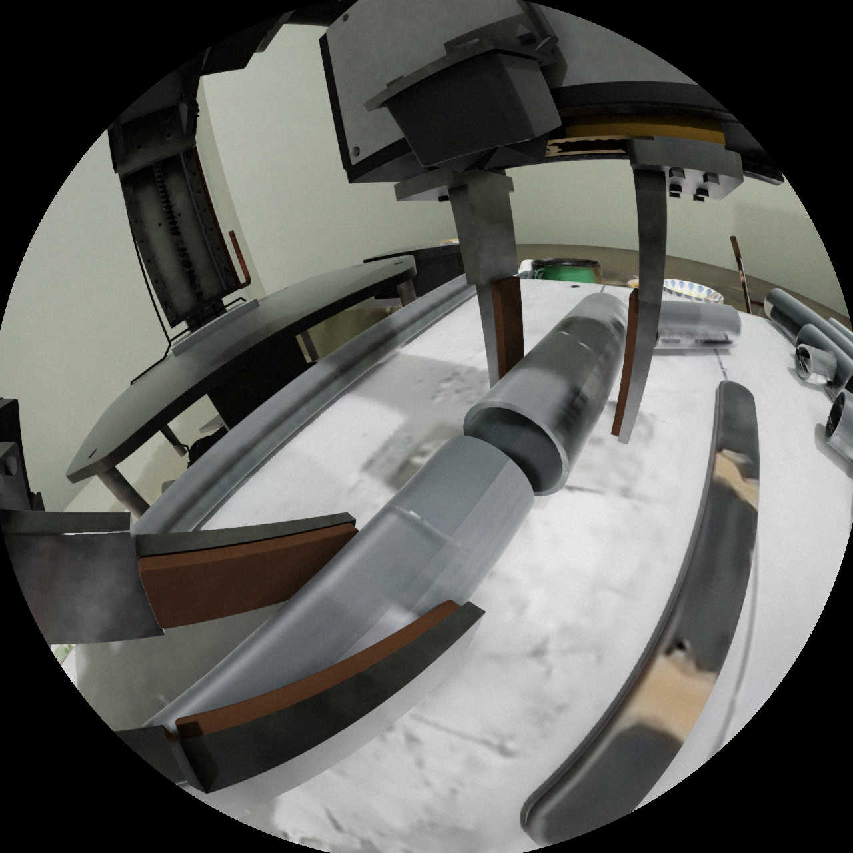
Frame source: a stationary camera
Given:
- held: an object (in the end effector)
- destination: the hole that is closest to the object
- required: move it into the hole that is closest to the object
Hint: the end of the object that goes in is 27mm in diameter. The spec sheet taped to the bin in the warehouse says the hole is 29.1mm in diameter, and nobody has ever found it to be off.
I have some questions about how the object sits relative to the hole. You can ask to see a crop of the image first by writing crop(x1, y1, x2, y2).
crop(220, 180, 740, 700)
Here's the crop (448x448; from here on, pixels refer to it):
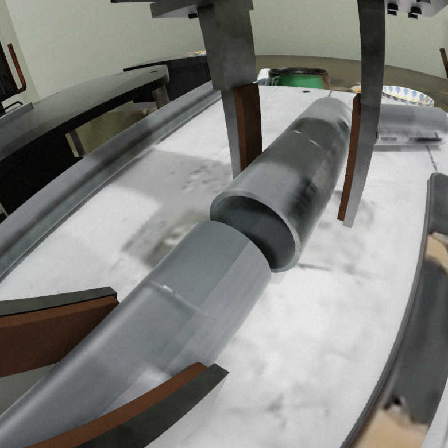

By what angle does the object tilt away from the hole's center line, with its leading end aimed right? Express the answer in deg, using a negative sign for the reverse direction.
0

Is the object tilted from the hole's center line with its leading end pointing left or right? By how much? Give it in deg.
0 degrees

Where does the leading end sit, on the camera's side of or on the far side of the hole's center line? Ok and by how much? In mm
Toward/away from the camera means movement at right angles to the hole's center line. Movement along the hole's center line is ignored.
Camera's side, 1.3 mm

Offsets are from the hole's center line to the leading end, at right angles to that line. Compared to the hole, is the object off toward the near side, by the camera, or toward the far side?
Toward the near side, 1.3 mm.
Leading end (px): [229, 257]
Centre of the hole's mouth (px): [252, 234]
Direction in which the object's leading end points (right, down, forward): [0.64, -0.60, 0.48]
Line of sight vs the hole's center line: 54 degrees
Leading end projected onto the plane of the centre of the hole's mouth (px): [251, 230]
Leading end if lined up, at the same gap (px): [231, 262]
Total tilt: 0 degrees
